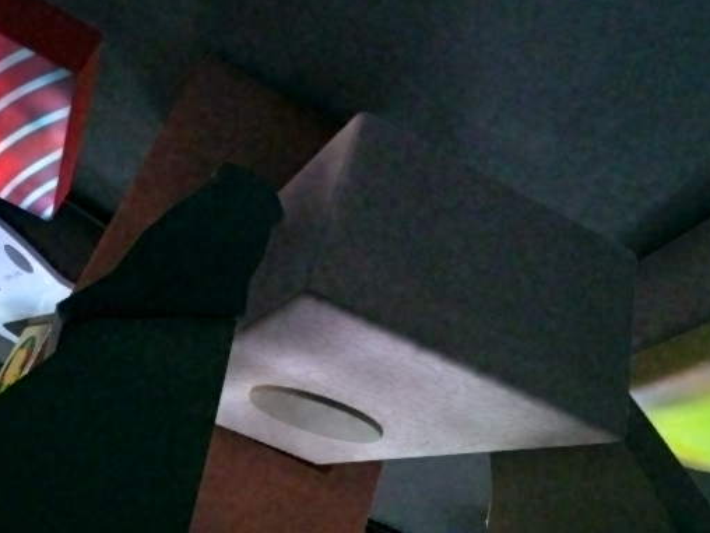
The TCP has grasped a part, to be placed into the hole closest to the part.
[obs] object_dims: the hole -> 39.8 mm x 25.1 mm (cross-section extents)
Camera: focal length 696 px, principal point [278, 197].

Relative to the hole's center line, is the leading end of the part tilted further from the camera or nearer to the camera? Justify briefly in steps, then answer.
Leading end at [250, 374]
50 mm back along its center line: [383, 318]
If it were straight, that would be at [376, 327]
The difference has a component of 9.4 px further from the camera
At about 6.87 px/mm, that's 9.4 / 6.87 = 1.4 mm
Its tail end leans asin(1.4 / 50) = 2° that way, so its leading end points nearer to the camera
=> nearer
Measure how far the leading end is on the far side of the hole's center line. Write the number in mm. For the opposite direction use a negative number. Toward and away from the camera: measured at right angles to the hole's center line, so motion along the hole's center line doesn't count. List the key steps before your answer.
Leading end at [250, 374], hole at [260, 368]
Gap along the axis ≈ 1.3 mm
Pushed straight in, it lands at [248, 375]
Its miss has a component of 13.5 px nearer to the camera
Scale that way ≈ 4.98 px/mm
Offset = 13.5 / 4.98 = 2.7 mm
=> -2.7
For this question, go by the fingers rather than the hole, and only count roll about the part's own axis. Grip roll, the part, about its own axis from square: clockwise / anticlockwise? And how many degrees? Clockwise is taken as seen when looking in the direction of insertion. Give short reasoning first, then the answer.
Across its leading end, its midline runs from [231, 431] to [267, 321]
Square in the fingers, that would run from [231, 431] to [268, 321]
So it's rolled about 0°
=> 0°
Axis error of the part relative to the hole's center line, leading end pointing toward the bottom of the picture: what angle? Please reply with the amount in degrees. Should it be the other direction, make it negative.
1
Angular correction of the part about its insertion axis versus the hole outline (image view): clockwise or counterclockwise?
clockwise
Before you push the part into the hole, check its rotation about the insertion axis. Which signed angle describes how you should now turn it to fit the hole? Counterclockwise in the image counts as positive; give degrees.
-3°
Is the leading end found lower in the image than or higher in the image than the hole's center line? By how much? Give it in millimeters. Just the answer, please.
lower, 0.3 mm
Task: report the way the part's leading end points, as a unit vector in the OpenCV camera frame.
[-0.37, 0.36, 0.86]
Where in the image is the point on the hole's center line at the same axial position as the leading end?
[262, 367]
